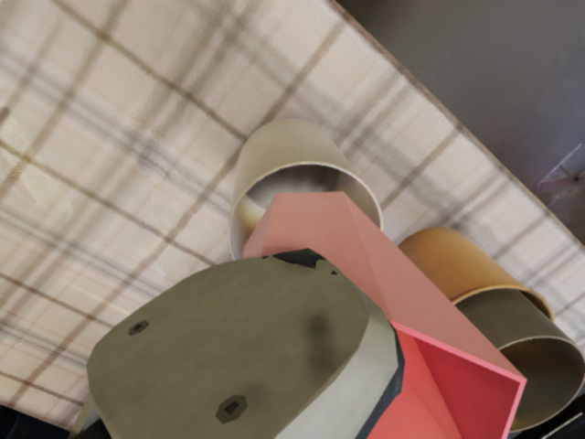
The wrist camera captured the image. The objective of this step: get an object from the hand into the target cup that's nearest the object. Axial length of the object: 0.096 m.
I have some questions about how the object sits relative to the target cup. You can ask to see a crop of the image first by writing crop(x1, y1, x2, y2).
crop(190, 80, 450, 340)
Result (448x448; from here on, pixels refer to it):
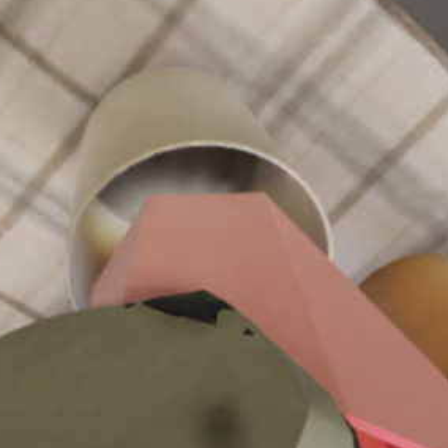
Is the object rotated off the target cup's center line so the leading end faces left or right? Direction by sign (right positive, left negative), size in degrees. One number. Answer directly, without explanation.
-1
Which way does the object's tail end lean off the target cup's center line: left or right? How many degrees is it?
right, 1°
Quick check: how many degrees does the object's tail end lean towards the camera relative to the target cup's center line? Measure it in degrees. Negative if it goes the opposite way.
1
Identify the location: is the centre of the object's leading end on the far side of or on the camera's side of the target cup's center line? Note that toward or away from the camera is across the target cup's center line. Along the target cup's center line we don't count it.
camera's side
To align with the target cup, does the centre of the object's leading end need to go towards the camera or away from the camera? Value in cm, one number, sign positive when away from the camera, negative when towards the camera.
0.39
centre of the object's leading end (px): (203, 282)
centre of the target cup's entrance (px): (200, 269)
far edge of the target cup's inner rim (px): (226, 369)
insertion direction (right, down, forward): [-0.10, -0.45, 0.89]
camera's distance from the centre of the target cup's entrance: 19.2 cm
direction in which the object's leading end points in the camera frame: [-0.12, -0.43, 0.90]
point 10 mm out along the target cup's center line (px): (205, 287)
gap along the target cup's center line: 1.35 cm
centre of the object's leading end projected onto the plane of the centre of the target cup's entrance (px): (197, 257)
